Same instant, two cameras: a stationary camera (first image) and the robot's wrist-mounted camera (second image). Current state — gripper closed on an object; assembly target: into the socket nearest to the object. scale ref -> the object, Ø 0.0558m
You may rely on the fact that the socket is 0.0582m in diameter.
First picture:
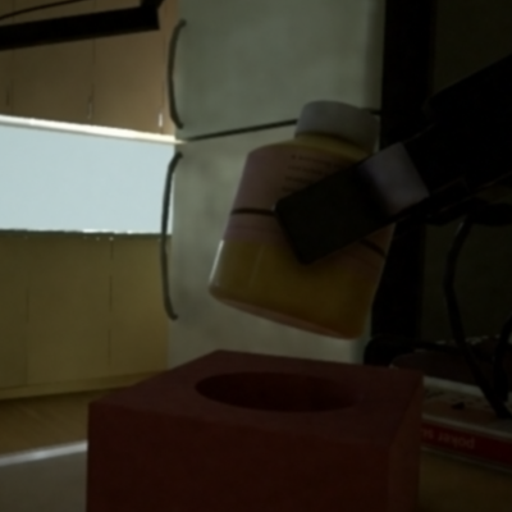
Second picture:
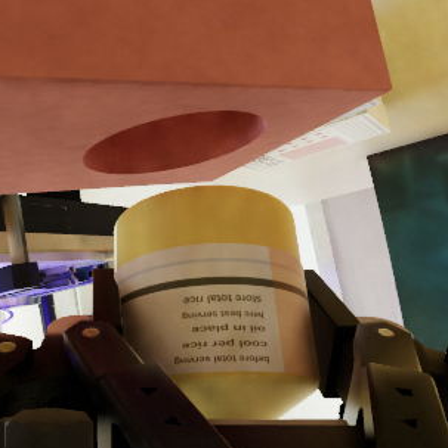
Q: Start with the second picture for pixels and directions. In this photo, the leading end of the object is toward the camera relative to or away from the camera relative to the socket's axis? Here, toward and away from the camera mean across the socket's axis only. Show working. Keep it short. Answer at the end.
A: The second picture: leading end at (201, 222), socket at (173, 147)
The first picture: leading end at (281, 319), socket at (277, 389)
Let g be the gap along the axis, d the offset away from the second picture's camera, and s the offset to the right in the second picture
s ≈ 4.1 mm
In the second picture it looks 24.5 mm out along the axis: 0.96 g + 0.28 d = 24.5
In the first picture it looks 0.4 mm across the axis (right is positive): -0.95 d + 0.32 s = 0.4
Solving: g = 25.2 mm, d = 1.0 mm
Answer: Away
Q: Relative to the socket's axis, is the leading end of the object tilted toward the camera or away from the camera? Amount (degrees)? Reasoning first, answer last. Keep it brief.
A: If it were straight, the object would be seen about 82° from end-on
It's seen about 65° from end-on
Its rear end leans 82 - 65 = 17° toward the camera, so its leading end points away from the camera
Answer: Away, 17 deg
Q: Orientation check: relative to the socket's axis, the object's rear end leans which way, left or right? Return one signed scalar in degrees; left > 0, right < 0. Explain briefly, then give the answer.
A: Leading end at (201, 222)
50 mm back along its center line: (214, 385)
If it were straight, that would be at (232, 383)
The difference has a component of 18.1 px left
At about 3.51 px/mm, that's 18.1 / 3.51 = 5.2 mm
Its rear end leans asin(5.2 / 50) = 6° that way, so its leading end points right
Answer: 6
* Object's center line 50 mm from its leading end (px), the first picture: (321, 182)
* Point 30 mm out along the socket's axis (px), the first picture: (280, 304)
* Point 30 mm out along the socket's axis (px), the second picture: (191, 239)
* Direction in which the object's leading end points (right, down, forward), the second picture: [-0.01, -0.92, 0.39]
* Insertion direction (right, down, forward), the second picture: [-0.17, -0.98, 0.12]
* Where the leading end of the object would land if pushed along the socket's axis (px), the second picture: (186, 145)
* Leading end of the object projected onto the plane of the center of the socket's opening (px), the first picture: (278, 392)
